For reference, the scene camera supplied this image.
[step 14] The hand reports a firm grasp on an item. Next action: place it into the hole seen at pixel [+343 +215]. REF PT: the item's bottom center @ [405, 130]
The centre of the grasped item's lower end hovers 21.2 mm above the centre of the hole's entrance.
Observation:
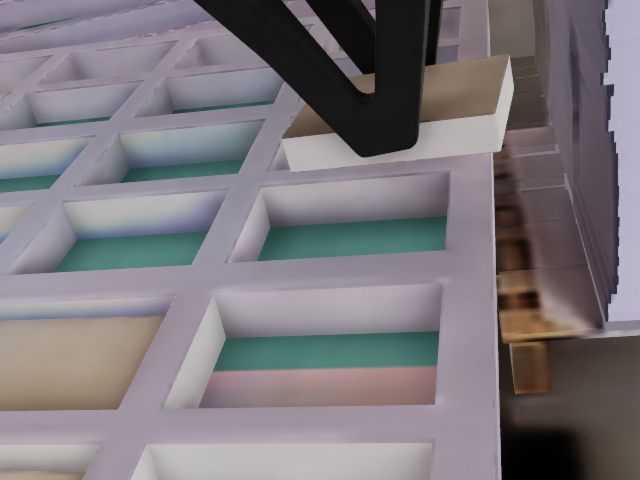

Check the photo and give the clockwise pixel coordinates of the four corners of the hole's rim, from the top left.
[260, 186], [450, 172], [445, 250], [225, 262]

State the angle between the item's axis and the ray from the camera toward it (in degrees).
67

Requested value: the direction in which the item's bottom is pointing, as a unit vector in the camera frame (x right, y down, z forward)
[0.24, 0.84, 0.48]

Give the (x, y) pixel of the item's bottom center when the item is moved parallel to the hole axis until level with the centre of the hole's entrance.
[414, 201]

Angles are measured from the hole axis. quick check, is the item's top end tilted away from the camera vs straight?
yes

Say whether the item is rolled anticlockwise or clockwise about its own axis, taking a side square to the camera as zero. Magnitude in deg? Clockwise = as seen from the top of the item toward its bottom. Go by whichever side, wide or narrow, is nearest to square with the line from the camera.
16° clockwise

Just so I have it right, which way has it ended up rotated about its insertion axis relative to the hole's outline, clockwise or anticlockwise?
Clockwise

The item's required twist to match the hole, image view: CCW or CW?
CCW

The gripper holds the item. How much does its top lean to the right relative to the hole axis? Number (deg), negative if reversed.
-4

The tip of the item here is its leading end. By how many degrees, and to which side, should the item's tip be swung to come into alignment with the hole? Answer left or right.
4 degrees, left

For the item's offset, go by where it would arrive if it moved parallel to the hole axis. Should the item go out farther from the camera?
No

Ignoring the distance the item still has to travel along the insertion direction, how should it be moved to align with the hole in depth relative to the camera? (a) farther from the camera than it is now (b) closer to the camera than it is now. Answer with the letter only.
b
